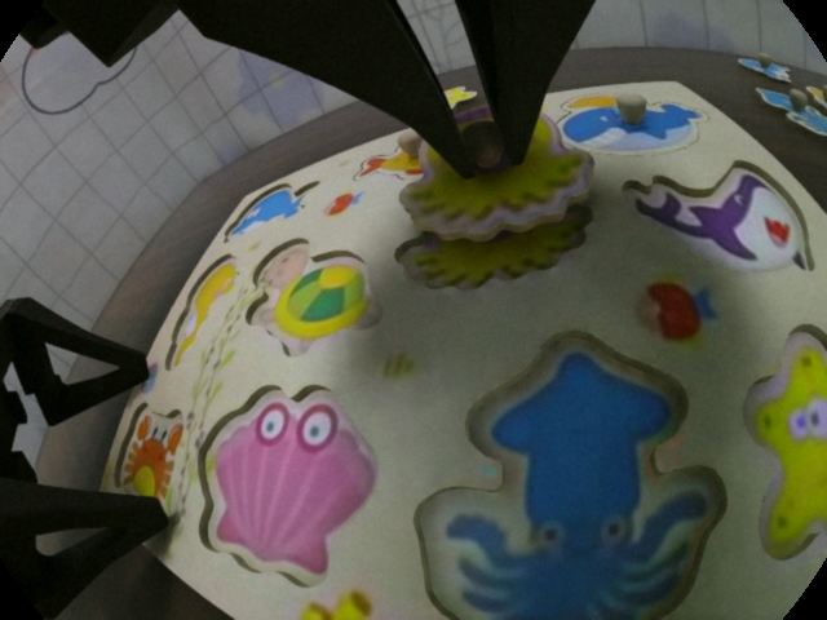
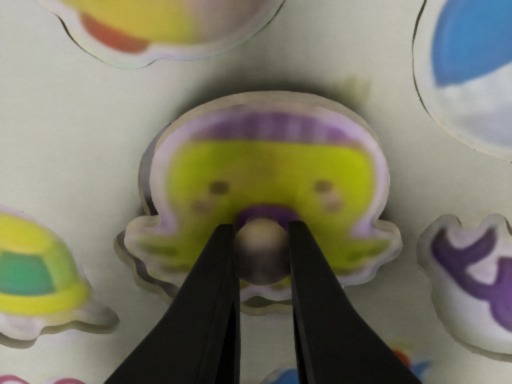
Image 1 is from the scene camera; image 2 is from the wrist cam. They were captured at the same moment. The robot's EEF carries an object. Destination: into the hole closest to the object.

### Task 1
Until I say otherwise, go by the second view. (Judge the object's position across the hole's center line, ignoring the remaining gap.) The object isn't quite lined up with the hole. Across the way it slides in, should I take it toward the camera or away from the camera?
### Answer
away

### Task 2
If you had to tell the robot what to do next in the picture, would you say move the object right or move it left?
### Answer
I'd say move it left.

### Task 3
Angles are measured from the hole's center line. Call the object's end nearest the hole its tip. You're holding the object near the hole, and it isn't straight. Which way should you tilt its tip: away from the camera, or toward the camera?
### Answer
away
